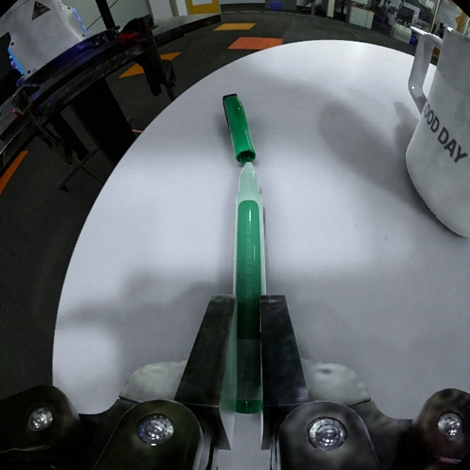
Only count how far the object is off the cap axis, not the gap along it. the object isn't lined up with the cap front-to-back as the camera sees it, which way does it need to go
back, away from the camera
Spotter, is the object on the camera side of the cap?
Yes
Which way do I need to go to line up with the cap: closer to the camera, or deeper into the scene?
Deeper into the scene.
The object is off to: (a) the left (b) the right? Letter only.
b
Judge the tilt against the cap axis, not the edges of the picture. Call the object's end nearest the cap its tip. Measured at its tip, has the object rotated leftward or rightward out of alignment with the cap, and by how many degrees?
Rightward, 9°
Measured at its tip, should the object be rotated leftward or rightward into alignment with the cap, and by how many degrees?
Leftward, 9°
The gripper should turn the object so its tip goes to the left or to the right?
So the tip goes to the left.
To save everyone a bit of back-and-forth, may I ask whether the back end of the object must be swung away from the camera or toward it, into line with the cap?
Away
